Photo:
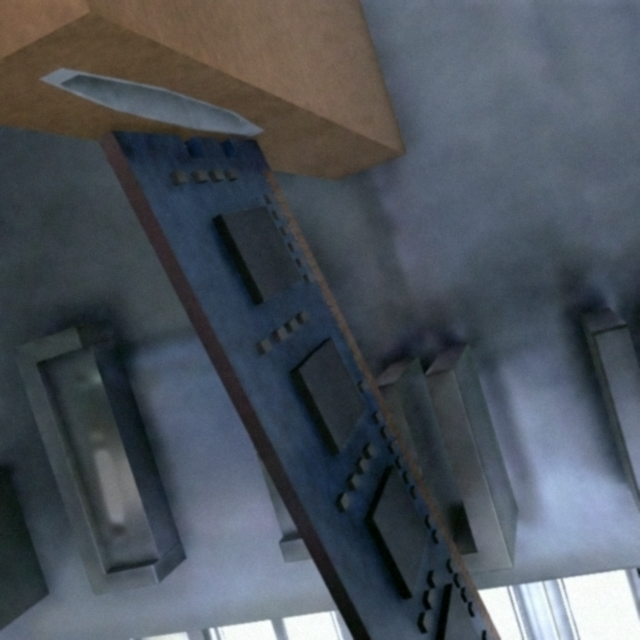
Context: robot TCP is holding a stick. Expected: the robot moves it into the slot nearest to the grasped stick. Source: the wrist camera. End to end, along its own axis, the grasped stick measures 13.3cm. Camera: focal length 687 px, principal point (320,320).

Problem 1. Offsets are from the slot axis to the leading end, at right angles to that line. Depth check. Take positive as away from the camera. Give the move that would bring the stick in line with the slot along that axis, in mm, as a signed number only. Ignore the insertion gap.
-3.8

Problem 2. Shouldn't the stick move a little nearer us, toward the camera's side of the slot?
Yes

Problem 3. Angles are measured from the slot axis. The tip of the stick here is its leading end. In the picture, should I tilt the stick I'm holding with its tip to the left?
No

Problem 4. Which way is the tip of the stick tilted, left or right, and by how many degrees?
Left, 8.8 degrees

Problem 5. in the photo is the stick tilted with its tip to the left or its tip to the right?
left
